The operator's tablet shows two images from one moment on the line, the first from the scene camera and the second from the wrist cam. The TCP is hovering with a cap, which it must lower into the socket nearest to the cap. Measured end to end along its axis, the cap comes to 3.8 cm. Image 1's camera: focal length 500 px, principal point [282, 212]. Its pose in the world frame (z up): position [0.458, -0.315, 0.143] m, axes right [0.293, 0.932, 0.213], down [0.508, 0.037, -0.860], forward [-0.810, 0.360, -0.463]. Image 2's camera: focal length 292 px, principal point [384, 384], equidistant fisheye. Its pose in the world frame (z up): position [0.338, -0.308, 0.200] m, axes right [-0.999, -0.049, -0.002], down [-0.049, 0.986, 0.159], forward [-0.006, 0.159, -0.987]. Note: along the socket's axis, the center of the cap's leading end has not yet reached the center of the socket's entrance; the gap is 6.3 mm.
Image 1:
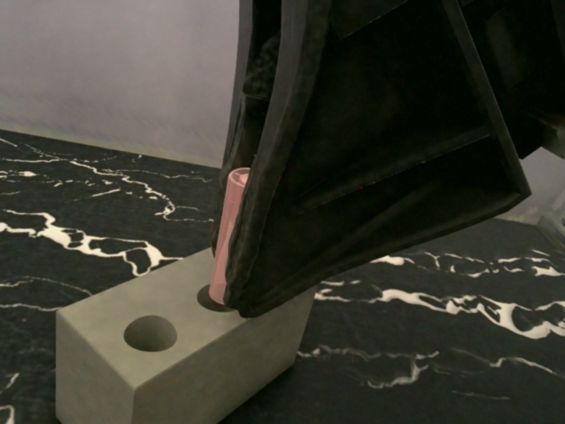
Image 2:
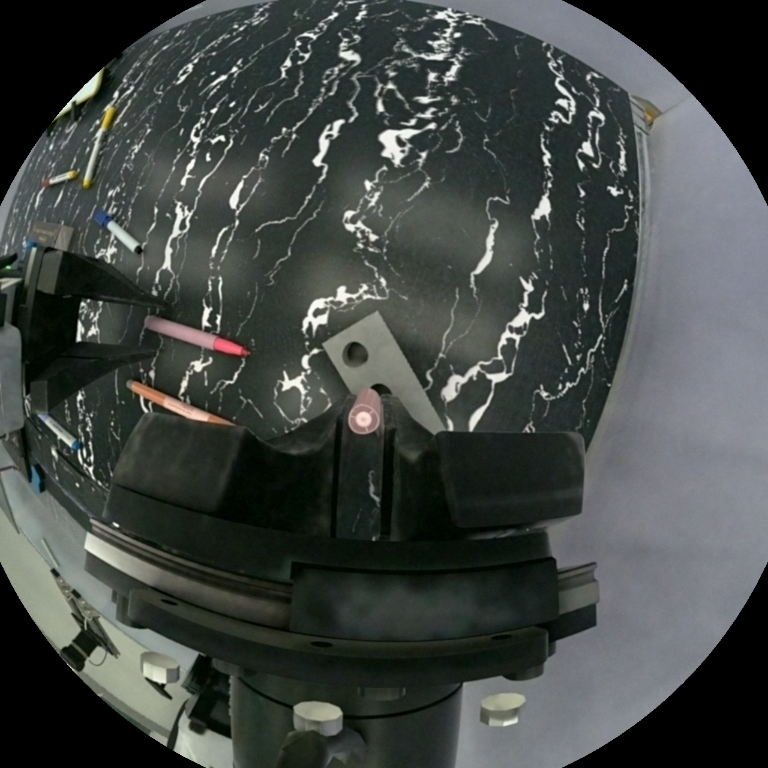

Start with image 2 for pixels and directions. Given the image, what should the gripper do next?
Shift the cap 0.6 cm right. Then slide it straight in.
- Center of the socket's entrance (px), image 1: [219, 297]
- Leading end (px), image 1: [228, 293]
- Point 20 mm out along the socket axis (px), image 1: [230, 244]
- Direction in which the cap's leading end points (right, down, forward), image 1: [-0.21, 0.86, 0.46]
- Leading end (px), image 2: [368, 399]
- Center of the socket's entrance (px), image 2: [379, 396]
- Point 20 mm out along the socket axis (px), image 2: [378, 404]
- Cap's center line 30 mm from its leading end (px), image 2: [364, 414]
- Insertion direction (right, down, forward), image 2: [0.00, -0.16, 0.99]
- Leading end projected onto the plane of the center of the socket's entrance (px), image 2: [369, 396]
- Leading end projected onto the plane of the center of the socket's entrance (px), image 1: [225, 309]
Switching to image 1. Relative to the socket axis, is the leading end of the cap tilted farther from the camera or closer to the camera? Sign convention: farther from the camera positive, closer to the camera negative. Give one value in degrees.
0
